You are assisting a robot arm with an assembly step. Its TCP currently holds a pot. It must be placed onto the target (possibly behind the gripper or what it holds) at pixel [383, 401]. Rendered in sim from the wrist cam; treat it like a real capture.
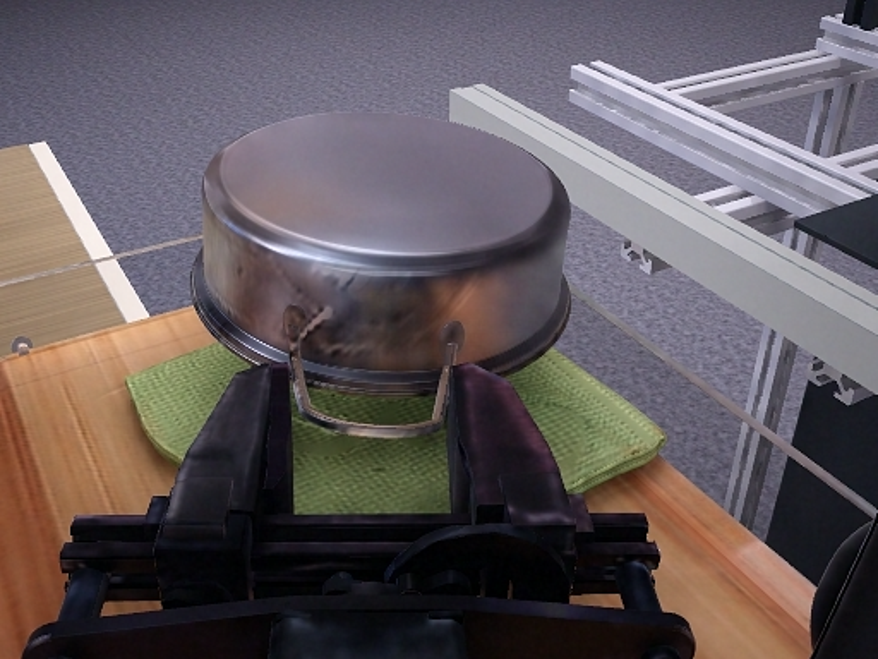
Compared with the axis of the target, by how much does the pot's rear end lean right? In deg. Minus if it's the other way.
5
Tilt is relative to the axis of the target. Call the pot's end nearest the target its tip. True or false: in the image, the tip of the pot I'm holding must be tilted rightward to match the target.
True
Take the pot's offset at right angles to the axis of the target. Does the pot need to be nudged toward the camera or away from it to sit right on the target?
Toward it
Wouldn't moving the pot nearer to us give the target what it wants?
Yes
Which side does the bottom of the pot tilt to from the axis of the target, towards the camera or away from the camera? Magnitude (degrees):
away, 1°
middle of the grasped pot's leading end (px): (381, 280)
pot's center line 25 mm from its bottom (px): (387, 192)
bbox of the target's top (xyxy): [109, 261, 682, 633]
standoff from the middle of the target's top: 26 mm
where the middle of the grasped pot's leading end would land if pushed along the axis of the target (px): (384, 363)
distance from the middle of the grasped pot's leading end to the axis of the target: 17 mm
